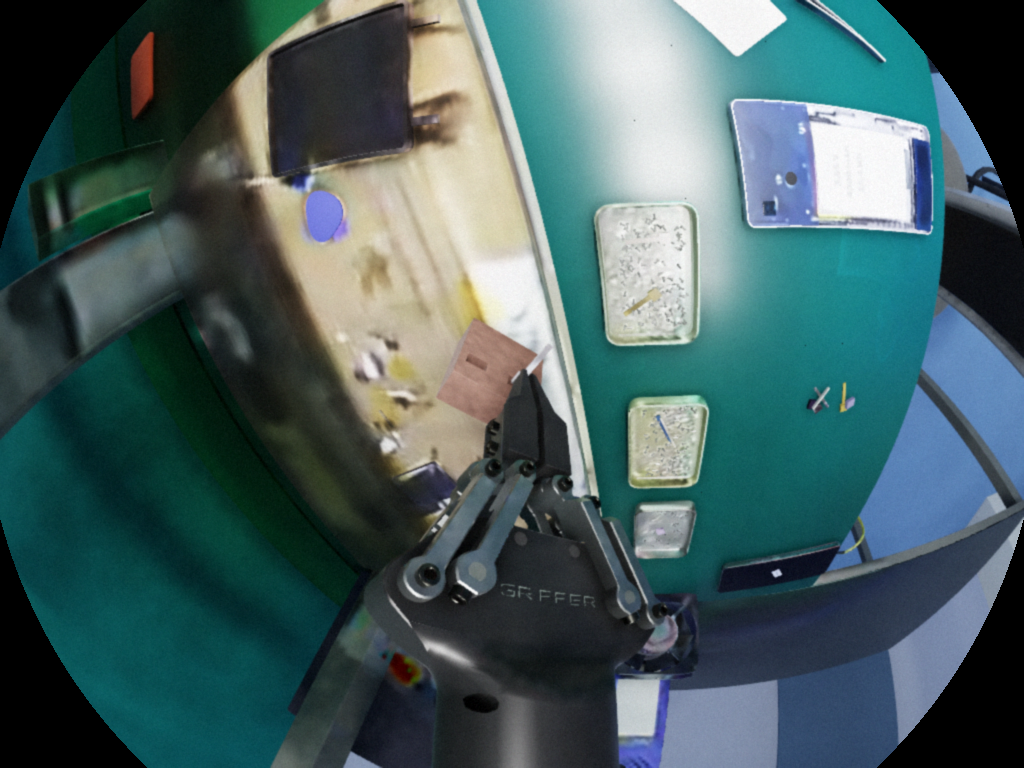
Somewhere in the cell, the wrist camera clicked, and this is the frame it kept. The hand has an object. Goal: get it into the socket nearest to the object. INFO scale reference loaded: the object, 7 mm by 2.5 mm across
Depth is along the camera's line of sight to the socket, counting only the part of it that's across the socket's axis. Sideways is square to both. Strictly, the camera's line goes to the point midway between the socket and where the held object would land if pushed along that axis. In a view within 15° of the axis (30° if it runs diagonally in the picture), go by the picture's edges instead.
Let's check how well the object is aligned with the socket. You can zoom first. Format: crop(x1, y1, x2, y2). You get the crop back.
crop(470, 320, 570, 420)
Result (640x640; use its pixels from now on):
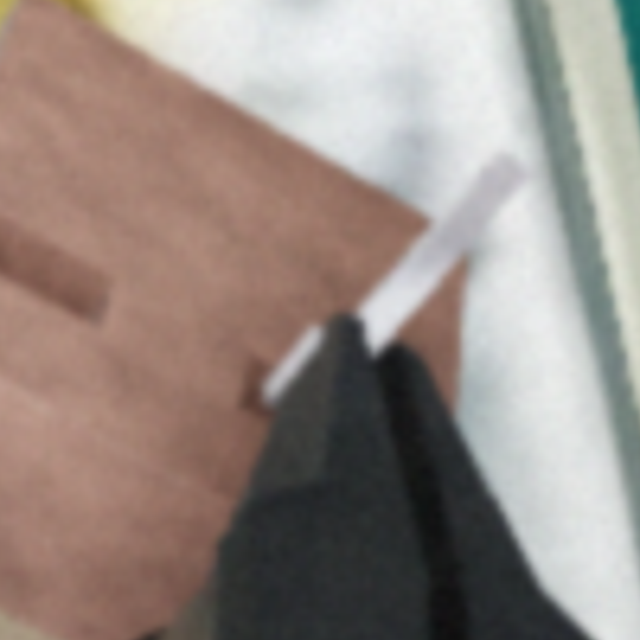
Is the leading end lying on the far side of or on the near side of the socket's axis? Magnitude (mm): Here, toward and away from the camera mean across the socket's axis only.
Near side, 5 mm
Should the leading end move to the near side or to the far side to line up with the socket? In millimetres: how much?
Far side, 5 mm
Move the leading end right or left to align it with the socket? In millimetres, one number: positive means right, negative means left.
0
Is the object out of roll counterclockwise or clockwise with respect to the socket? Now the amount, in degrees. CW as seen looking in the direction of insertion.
Can't tell exactly from this view: somewhere between 4° clockwise and 27° counterclockwise. A closer look or another angle would help.
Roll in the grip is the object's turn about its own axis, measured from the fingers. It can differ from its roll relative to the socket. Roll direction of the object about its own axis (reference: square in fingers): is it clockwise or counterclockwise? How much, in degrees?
Hard to tell from this view: somewhere between 6° clockwise and 25° counterclockwise. A closer look or another angle would help.
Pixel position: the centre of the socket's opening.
(303, 412)
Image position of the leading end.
(303, 411)
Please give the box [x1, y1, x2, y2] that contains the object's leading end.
[265, 383, 341, 439]
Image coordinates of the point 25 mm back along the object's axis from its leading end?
(492, 194)
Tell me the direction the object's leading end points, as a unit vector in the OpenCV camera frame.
[-0.54, 0.63, 0.56]
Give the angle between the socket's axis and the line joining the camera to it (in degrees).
55°
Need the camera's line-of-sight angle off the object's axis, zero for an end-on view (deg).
56°
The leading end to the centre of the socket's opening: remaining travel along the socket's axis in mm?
4 mm
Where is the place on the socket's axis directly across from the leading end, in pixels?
(329, 382)
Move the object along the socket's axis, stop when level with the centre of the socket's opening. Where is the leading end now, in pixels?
(278, 441)
